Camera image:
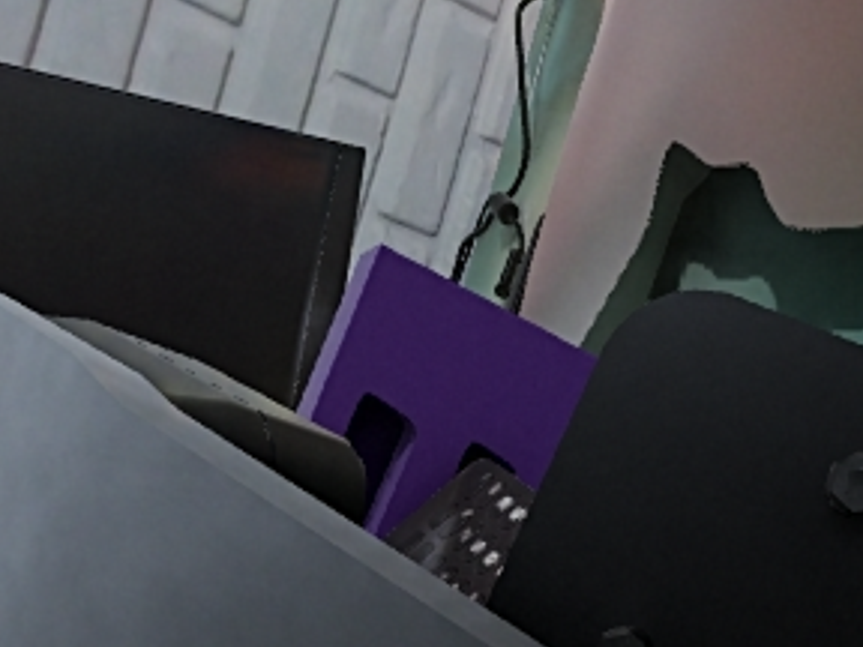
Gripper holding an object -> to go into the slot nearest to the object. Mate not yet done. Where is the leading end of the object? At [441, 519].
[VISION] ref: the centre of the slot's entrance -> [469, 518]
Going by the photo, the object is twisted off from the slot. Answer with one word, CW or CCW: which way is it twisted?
CW

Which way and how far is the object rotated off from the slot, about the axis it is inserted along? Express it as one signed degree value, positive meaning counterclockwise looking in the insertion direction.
-27.5°

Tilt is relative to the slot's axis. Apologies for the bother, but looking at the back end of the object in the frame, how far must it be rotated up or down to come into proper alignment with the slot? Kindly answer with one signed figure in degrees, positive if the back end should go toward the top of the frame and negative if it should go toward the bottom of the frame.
+8.5°

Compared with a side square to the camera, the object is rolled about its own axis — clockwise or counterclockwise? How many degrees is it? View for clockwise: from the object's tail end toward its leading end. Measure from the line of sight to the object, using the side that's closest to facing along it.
Clockwise, 7.8 deg

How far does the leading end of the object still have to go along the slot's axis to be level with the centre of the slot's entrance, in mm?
Unclear at this size: roughly 1 to 31 mm. A closer look would help.

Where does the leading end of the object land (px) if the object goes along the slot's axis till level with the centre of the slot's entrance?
[437, 515]

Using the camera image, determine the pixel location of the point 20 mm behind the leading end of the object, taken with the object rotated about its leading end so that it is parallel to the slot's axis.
[457, 533]
